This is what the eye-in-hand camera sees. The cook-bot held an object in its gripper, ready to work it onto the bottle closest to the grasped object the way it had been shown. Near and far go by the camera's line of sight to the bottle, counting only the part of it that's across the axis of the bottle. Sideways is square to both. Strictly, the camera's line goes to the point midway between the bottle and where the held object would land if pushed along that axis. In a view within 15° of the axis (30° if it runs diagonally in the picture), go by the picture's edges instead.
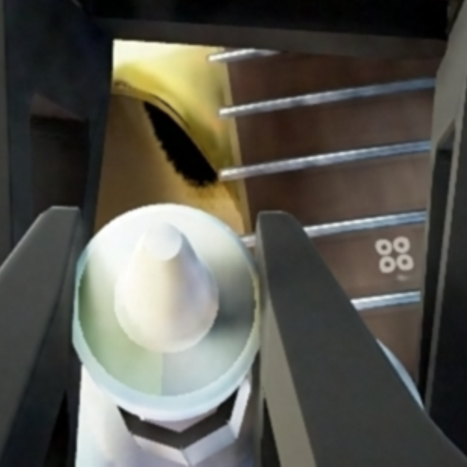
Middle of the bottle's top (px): [175, 374]
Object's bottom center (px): [167, 321]
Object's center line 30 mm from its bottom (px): [163, 256]
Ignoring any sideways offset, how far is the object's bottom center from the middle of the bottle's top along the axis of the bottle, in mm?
Hard to tell when looking along the axis: roughly 1 to 14 mm. A look from the side would settle it.
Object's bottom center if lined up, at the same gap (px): [170, 363]
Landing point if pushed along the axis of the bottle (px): [172, 333]
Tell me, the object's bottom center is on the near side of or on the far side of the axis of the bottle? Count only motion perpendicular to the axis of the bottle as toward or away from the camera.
Far side
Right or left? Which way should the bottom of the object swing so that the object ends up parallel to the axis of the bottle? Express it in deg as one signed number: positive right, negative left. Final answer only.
+2.5
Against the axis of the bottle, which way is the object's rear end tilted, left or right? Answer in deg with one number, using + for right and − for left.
+2.5
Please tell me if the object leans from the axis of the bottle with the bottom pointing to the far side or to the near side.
Far side
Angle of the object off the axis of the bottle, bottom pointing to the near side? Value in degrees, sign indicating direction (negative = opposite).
-9.4
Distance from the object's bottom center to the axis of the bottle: 3.7 mm
